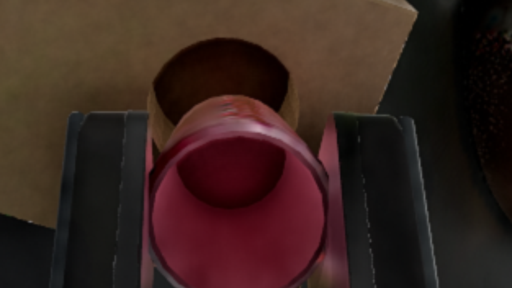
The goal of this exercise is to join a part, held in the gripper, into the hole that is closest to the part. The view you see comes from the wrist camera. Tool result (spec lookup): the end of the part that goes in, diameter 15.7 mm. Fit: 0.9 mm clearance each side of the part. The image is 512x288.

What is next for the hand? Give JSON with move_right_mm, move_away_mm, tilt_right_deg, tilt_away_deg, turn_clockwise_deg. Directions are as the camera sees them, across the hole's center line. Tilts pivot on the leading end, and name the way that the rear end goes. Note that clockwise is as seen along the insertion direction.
{"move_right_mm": -0.5, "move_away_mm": -2.8, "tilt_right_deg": -1, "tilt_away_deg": 6, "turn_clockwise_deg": 0}
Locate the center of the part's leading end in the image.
x=230, y=152
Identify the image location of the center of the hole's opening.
x=223, y=111
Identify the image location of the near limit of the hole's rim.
x=217, y=37
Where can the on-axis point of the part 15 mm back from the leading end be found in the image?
x=236, y=198
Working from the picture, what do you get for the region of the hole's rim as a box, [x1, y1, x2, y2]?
[146, 37, 299, 181]
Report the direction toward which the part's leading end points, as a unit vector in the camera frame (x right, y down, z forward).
[0.00, -0.24, 0.97]
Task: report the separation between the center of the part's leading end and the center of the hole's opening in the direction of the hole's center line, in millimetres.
5.3
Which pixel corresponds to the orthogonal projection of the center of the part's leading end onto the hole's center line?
x=224, y=128
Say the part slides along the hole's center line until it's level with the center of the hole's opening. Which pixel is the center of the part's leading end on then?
x=228, y=134
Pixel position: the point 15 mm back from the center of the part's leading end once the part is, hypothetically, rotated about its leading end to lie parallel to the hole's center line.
x=235, y=214
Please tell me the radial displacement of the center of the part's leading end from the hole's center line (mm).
2.9
